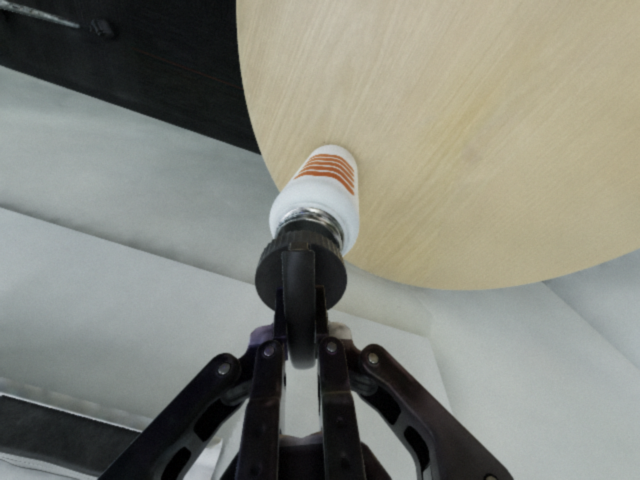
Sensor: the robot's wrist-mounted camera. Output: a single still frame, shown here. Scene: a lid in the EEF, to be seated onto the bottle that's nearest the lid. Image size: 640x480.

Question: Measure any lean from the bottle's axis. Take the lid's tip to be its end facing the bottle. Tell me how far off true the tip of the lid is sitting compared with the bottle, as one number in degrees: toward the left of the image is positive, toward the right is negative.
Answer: 9°
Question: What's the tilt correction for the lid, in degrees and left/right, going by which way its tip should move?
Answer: 9° right
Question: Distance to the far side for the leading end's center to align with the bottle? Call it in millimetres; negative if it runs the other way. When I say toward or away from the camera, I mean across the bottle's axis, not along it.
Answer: -8.8
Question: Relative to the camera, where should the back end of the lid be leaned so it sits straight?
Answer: Away from the camera
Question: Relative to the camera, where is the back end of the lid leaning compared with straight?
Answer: Toward the camera
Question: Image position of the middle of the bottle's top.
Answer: (306, 248)
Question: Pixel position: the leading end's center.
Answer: (301, 268)
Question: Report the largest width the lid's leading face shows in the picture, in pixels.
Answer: 84 px
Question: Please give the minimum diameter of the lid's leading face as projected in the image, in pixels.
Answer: 71 px
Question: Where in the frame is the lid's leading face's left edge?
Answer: (259, 259)
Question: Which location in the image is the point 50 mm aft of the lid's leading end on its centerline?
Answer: (301, 313)
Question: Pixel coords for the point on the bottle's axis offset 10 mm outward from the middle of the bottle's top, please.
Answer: (304, 255)
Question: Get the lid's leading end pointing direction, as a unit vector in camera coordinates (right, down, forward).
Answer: [-0.07, -0.44, 0.90]
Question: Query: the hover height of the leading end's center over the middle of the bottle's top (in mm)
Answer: 16.2 mm
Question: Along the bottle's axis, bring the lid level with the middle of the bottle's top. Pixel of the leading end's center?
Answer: (305, 256)
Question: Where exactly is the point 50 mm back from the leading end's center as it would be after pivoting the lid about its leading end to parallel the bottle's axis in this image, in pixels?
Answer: (285, 320)
